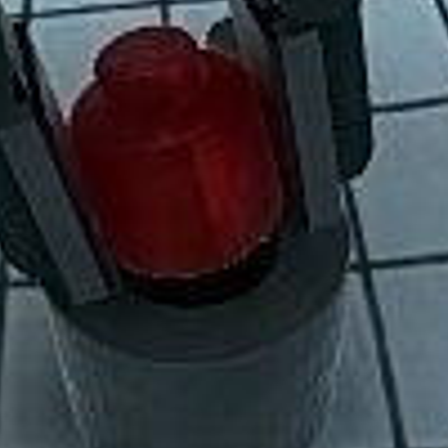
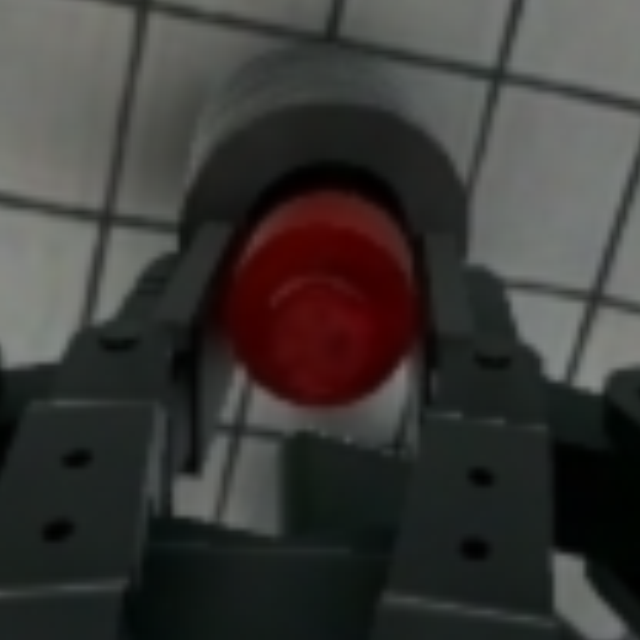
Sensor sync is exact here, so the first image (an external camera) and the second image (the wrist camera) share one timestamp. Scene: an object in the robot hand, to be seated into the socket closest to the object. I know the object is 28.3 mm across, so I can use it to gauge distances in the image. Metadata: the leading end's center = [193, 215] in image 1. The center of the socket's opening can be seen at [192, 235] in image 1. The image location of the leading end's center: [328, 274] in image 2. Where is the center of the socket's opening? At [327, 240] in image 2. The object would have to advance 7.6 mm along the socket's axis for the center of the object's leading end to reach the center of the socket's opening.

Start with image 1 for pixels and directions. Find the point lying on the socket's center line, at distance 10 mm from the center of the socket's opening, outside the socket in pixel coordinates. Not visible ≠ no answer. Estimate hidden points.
[189, 192]
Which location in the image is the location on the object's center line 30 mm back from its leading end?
[142, 51]
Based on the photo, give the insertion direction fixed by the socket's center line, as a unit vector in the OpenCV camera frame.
[0.15, 0.64, 0.75]
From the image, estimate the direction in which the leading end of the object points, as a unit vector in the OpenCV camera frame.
[0.31, 0.72, 0.62]
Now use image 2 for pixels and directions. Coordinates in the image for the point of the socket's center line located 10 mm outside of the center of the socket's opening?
[332, 266]
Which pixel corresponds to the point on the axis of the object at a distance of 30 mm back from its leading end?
[315, 340]
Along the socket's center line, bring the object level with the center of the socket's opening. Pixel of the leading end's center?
[325, 254]
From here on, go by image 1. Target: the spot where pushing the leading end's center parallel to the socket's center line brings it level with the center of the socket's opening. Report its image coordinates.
[195, 247]
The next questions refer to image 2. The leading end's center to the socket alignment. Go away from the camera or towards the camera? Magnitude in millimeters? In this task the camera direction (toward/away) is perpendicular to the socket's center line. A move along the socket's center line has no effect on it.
Towards, 2.6 mm
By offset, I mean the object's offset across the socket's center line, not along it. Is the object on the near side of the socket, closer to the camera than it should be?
No
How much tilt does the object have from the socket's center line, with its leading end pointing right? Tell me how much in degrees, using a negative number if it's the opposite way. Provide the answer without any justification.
+6
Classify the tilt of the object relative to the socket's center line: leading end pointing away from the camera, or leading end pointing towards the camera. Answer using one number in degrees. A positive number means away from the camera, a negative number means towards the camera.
+11
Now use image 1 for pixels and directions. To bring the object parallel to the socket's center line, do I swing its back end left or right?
Right
